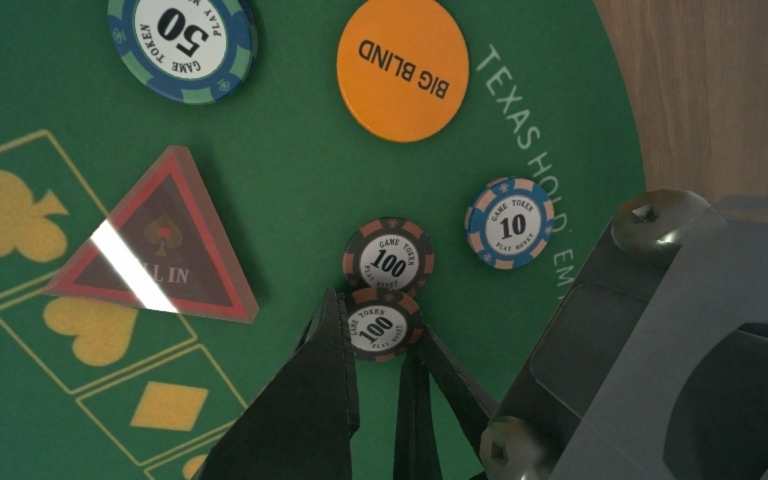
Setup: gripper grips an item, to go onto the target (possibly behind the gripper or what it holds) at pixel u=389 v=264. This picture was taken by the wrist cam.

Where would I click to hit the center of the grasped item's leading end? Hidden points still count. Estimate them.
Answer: (375, 323)

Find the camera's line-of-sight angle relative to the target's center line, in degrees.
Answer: 22 deg

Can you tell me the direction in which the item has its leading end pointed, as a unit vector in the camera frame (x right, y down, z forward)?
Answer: [-0.08, -0.47, 0.88]

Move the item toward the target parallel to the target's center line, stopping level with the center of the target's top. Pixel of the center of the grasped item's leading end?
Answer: (373, 316)

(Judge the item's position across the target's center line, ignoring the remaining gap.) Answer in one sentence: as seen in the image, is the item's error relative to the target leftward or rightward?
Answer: Its error is leftward.

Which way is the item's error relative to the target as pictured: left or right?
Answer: Left

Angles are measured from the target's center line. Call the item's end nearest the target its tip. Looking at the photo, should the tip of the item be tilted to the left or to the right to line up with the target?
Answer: To the left.

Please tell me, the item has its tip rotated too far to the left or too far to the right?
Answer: Too far to the right.

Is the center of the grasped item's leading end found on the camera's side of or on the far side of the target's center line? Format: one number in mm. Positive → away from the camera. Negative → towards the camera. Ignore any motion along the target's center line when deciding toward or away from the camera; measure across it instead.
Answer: 20.9

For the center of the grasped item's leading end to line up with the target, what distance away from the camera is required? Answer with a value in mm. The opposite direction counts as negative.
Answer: -20.9

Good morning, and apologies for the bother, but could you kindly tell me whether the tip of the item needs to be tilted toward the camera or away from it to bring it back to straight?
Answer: Away
